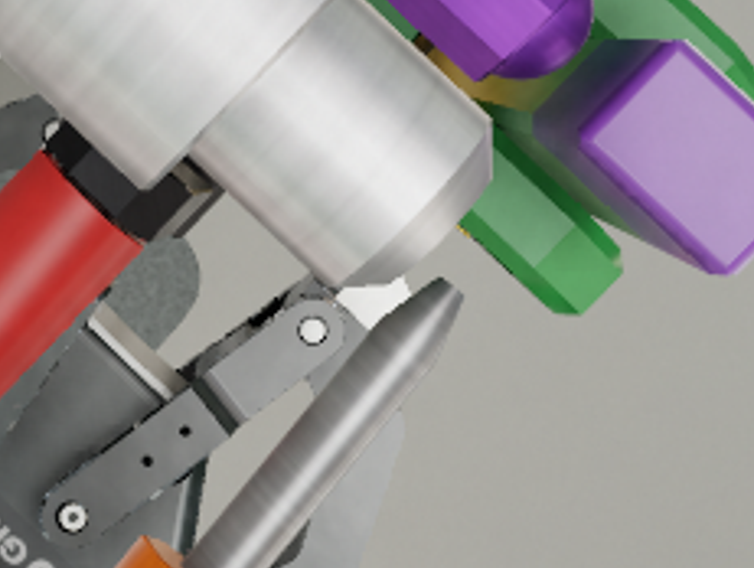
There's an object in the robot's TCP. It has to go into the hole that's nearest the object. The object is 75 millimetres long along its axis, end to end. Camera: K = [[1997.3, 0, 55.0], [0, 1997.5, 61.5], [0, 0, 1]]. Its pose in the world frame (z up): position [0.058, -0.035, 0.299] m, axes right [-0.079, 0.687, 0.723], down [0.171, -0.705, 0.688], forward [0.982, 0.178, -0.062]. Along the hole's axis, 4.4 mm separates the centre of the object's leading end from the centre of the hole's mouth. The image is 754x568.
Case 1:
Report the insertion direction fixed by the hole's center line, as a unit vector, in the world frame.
[-0.24, 0.97, 0.00]
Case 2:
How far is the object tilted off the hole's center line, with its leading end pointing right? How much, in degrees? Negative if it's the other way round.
-5
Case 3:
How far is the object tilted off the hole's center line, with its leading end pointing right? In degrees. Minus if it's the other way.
-5
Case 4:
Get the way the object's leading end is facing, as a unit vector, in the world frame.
[-0.16, 0.99, -0.07]
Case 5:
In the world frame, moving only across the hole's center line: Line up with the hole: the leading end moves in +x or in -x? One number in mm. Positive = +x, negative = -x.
7
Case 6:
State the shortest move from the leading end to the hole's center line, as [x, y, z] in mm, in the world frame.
[7.4, 1.8, -1.9]
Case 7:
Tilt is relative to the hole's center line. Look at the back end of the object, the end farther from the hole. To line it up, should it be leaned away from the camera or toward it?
Away
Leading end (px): [452, 286]
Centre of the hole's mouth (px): [461, 225]
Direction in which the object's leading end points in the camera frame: [0.64, -0.77, 0.03]
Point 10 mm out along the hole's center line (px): [383, 306]
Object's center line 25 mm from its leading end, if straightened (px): [249, 494]
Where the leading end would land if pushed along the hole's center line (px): [488, 249]
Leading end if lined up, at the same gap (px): [426, 261]
